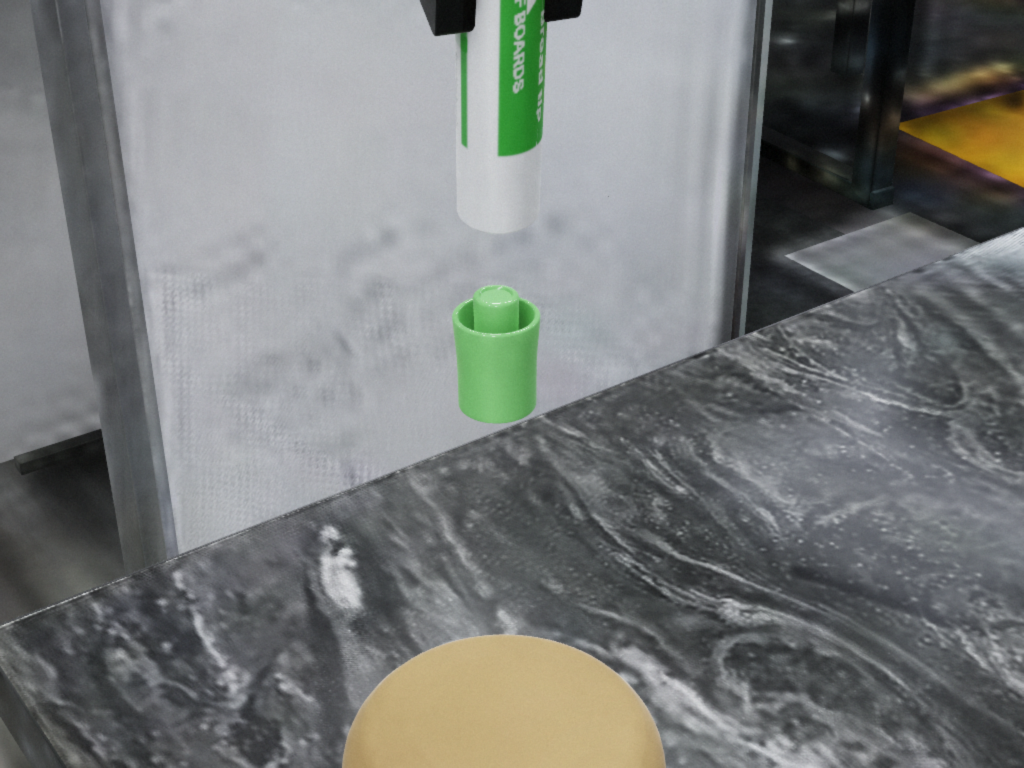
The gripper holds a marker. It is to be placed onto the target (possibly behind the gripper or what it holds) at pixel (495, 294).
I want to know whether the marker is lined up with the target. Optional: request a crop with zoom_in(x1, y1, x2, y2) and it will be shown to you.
zoom_in(280, 20, 590, 330)
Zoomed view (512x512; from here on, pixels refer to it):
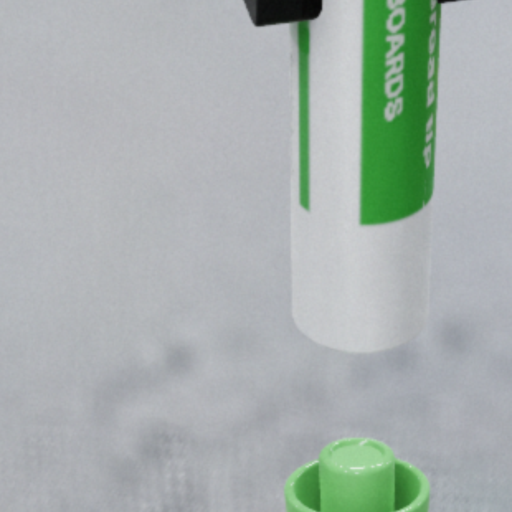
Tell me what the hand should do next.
Tilt the marker's tail end 10.9° further from the camera, pivoting on its leading end. Shift the marker 2.2 mm nearer to the camera. Then slide it straight on.
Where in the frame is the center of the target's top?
[356, 453]
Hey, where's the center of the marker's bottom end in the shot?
[360, 316]
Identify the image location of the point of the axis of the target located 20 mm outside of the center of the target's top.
[354, 308]
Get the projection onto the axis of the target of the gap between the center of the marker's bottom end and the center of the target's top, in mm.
18.0 mm
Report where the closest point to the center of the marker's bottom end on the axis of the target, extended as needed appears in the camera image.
[355, 323]
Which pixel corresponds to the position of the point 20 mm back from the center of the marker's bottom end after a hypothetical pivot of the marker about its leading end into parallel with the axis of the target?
[358, 164]
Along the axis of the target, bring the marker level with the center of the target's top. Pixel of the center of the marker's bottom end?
[361, 445]
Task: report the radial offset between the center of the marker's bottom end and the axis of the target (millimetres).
2.3 mm
